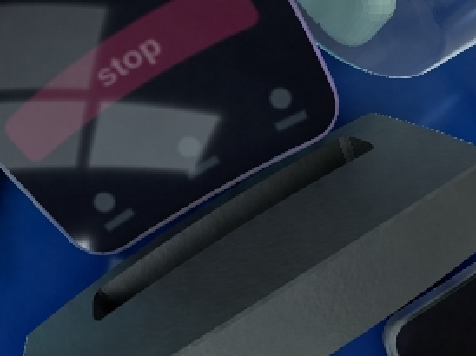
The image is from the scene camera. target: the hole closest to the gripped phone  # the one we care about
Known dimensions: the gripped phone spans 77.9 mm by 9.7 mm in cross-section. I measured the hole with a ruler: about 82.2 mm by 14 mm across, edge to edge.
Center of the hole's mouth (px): [228, 216]
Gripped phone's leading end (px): [217, 189]
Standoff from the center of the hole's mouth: 3.5 mm
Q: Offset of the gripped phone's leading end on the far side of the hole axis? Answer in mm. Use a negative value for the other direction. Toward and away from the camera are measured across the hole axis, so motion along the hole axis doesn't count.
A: 9.8
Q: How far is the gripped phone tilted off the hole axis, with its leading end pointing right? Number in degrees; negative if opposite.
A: 1
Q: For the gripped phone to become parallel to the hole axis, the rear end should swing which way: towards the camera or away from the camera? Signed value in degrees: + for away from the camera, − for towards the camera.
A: -1
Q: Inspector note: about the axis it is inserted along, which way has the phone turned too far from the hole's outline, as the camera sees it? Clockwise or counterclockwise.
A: clockwise
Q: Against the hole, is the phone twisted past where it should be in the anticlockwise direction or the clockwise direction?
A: clockwise
